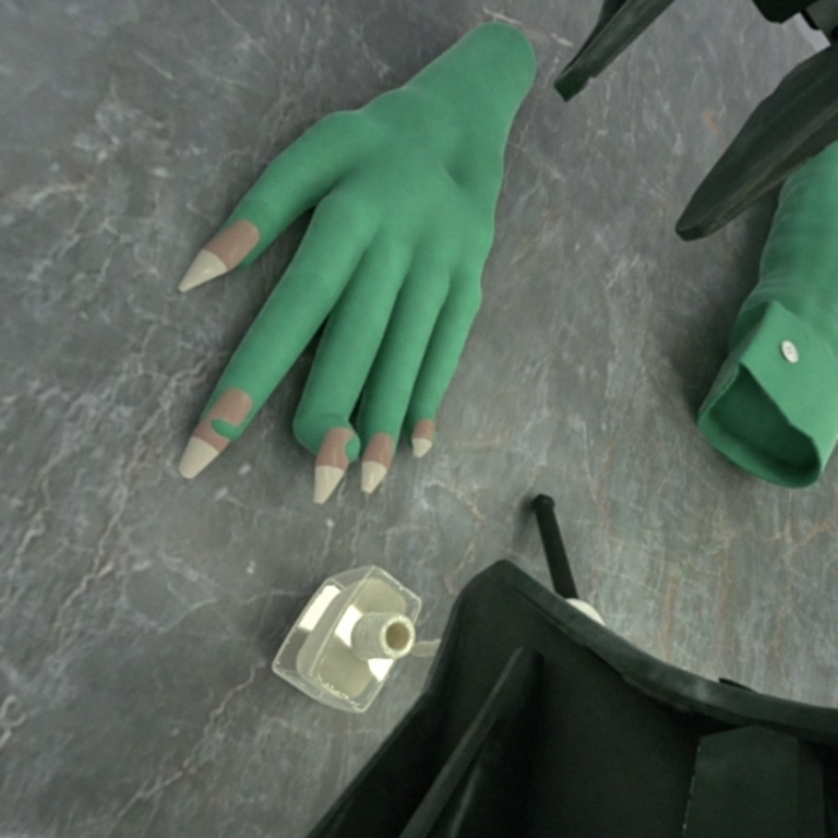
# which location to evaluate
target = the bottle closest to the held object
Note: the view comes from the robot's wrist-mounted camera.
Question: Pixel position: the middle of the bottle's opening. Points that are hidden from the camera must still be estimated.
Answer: (397, 636)
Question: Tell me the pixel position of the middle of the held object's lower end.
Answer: (413, 648)
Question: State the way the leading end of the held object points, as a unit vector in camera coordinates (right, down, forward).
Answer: [-0.51, 0.29, 0.81]
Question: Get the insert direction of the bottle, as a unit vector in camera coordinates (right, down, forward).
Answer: [-0.56, 0.26, 0.79]
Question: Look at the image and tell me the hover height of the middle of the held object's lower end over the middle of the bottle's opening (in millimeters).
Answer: 7
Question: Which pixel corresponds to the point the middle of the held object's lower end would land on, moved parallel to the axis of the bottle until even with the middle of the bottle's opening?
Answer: (398, 648)
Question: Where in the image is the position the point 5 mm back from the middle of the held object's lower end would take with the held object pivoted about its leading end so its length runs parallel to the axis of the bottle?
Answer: (425, 649)
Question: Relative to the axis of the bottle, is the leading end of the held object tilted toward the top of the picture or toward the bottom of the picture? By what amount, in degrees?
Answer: 1° down
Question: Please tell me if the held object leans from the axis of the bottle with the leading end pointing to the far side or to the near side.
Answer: far side
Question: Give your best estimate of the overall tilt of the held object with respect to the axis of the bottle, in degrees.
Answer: 4
